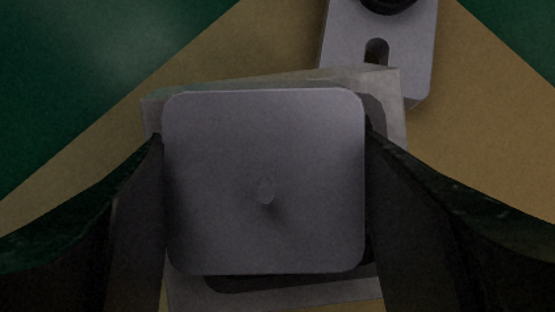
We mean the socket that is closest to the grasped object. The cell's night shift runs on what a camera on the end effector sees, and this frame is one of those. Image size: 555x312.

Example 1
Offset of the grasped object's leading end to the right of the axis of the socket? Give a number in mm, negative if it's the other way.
-6.4

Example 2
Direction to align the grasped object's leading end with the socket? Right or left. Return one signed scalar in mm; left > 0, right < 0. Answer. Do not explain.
-6.4

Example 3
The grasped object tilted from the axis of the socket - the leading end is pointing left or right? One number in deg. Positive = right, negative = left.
1

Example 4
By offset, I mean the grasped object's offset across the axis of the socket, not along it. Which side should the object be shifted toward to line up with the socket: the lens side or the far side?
the far side

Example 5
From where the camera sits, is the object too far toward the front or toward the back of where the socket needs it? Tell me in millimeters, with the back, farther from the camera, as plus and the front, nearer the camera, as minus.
-14.3 mm

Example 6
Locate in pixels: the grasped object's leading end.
(261, 163)

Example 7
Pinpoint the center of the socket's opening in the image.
(292, 195)

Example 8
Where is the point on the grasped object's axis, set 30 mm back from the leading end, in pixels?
(265, 194)

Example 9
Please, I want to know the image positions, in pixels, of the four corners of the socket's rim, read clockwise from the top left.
(196, 125), (370, 104), (385, 263), (216, 283)

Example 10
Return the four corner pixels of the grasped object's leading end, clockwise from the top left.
(170, 83), (348, 79), (349, 241), (177, 245)

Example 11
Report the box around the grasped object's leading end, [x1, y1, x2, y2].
[170, 79, 349, 245]

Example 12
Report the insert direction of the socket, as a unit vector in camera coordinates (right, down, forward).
[0.00, -0.09, 1.00]

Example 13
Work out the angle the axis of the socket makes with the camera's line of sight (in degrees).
19°

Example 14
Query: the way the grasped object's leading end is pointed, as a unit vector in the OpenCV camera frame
[0.02, -0.10, 0.99]

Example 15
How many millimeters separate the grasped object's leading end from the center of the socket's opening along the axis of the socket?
4.7 mm

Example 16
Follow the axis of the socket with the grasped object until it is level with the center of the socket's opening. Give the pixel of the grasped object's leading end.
(260, 160)
